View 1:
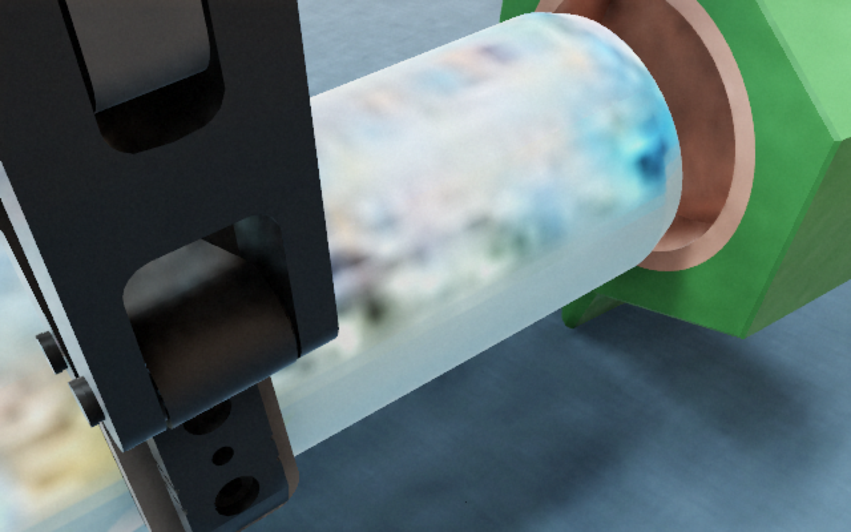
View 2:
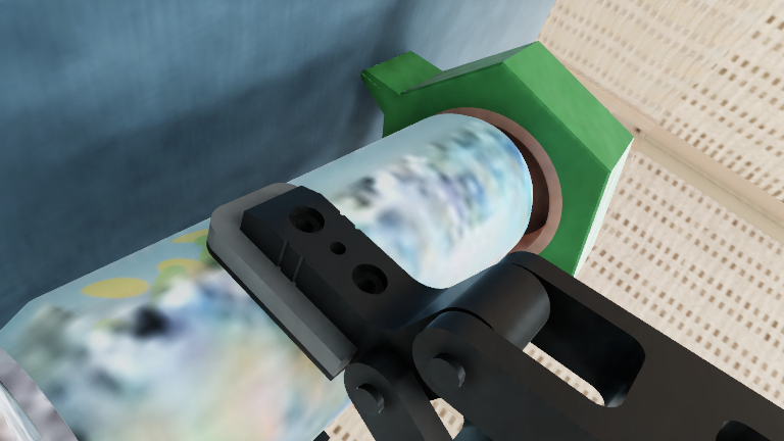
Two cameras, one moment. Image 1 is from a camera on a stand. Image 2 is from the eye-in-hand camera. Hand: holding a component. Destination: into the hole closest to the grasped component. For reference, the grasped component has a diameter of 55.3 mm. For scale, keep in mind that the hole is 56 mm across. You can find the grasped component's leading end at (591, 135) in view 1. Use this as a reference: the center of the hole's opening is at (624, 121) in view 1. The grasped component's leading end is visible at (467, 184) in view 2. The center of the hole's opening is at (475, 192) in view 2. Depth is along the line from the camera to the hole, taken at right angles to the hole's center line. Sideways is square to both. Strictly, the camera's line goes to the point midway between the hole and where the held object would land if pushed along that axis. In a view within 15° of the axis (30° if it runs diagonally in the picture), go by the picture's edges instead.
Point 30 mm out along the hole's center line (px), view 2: (437, 228)
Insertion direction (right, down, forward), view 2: [0.53, -0.44, 0.72]
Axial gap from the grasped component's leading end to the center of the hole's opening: 4.8 mm
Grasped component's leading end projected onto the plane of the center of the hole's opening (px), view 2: (472, 179)
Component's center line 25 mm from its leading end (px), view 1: (495, 180)
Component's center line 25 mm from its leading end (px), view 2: (429, 209)
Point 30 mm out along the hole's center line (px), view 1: (508, 165)
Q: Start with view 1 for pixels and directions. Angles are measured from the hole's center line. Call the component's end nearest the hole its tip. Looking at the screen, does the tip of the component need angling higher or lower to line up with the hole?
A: Lower
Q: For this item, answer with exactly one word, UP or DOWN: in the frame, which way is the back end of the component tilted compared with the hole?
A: DOWN
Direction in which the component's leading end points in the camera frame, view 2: [0.59, -0.38, 0.71]
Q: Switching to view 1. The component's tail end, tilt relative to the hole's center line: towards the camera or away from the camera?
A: Away
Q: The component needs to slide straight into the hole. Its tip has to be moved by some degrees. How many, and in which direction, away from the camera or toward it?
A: 2.9 degrees, away from the camera.
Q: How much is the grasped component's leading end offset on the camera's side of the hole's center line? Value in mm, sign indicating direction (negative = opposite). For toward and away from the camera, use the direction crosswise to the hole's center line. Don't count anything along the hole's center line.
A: -5.4
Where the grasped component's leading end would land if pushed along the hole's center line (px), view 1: (609, 128)
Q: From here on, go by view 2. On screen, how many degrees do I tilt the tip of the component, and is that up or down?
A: 4.6°, up
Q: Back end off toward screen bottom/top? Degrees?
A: Toward screen top, 4.6°
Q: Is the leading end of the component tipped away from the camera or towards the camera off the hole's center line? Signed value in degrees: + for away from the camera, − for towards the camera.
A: -0.8
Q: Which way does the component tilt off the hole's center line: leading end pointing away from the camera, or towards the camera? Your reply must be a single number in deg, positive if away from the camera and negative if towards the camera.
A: -0.8
